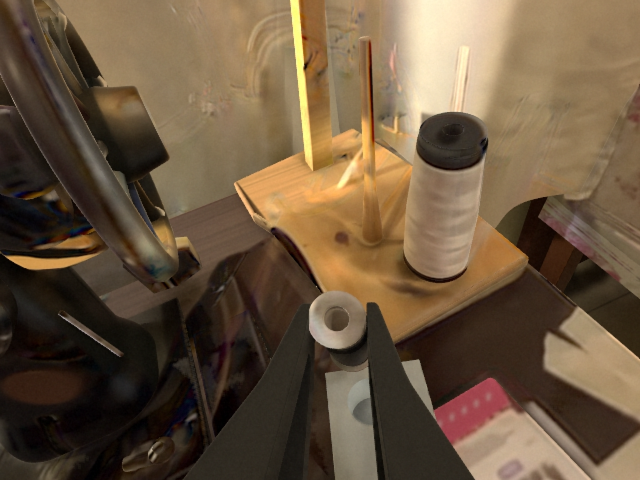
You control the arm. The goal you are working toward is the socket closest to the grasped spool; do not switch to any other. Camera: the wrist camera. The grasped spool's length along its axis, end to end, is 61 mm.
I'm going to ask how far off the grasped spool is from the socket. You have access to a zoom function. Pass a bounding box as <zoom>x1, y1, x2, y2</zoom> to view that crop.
<zoom>220, 160, 510, 450</zoom>
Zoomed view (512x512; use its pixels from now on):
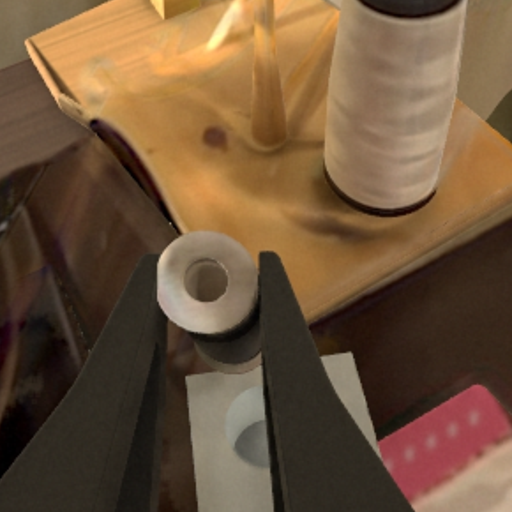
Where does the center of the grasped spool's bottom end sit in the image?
(233, 334)
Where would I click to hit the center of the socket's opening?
(267, 425)
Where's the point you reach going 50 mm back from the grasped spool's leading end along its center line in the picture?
(209, 296)
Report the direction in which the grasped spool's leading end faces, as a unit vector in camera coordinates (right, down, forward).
[0.16, 0.40, 0.90]
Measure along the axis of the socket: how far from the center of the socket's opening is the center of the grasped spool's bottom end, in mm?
35.3 mm
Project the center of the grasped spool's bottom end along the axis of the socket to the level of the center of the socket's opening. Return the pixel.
(243, 392)
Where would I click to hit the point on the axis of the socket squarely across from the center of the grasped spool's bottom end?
(260, 369)
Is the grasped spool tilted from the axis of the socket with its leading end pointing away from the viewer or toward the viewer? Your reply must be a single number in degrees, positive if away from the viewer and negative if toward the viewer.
20
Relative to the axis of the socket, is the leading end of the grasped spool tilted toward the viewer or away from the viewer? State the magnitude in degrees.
away, 20°
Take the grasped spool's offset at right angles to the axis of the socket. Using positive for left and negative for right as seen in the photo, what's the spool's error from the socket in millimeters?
+5.3 mm
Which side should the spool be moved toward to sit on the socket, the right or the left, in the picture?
right
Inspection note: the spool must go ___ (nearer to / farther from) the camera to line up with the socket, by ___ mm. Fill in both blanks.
Nearer to, 10.0 mm
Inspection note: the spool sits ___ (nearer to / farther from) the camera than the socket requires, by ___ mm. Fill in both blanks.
Farther from, 10.0 mm
